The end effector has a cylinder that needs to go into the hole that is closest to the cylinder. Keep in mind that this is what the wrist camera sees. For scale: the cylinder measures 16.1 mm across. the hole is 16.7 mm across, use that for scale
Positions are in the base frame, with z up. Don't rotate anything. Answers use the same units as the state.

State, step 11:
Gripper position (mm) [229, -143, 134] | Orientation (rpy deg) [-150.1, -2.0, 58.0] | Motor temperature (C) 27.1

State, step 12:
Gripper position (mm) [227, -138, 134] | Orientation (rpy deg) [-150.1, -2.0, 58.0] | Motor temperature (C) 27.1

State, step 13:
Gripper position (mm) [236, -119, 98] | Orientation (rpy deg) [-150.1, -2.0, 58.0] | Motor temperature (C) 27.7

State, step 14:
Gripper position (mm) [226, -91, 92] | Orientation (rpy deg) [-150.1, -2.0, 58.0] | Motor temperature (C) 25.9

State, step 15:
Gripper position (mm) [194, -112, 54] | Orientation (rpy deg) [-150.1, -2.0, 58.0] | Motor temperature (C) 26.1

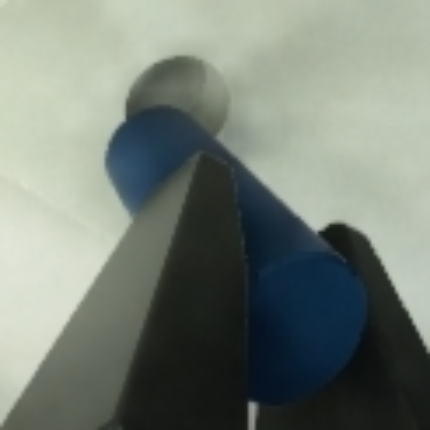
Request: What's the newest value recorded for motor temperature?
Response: 26.1 C
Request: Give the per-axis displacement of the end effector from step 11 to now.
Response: [-35, 31, -80]
